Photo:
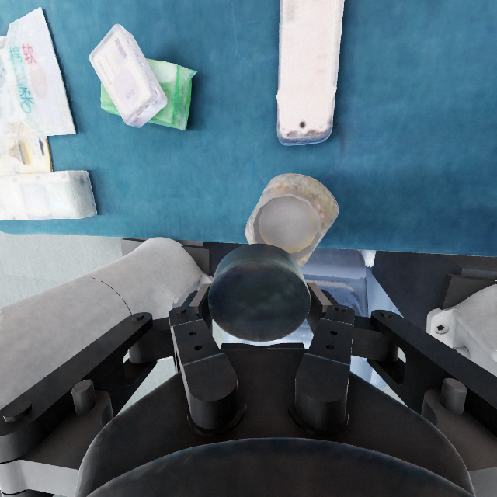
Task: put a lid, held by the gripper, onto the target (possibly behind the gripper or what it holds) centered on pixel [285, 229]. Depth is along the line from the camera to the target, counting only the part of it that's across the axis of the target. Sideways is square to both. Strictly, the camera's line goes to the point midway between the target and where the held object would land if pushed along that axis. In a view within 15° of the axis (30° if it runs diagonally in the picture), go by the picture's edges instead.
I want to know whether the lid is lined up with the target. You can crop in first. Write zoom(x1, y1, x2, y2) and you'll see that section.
zoom(150, 140, 390, 380)
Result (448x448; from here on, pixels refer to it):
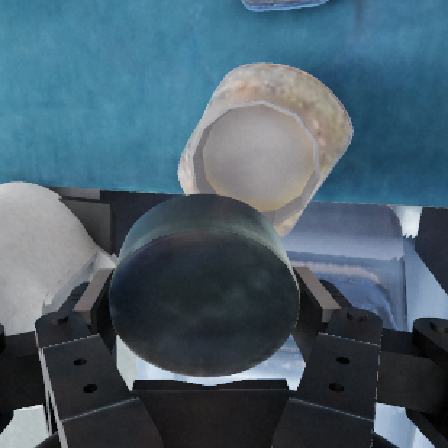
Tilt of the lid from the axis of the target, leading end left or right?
left
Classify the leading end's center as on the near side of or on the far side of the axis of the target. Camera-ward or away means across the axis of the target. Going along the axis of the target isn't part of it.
far side
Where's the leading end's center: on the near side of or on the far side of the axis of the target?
far side
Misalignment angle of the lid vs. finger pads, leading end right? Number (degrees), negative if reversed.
0
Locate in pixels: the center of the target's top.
(252, 167)
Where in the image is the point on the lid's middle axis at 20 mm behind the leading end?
(203, 303)
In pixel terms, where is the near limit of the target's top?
(284, 107)
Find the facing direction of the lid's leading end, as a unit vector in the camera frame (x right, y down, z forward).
[0.02, -0.45, 0.89]
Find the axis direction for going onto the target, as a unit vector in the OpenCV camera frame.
[0.25, -0.26, 0.93]
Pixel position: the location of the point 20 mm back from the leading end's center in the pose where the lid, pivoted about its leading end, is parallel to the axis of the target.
(189, 292)
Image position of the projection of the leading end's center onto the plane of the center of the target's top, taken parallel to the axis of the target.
(219, 235)
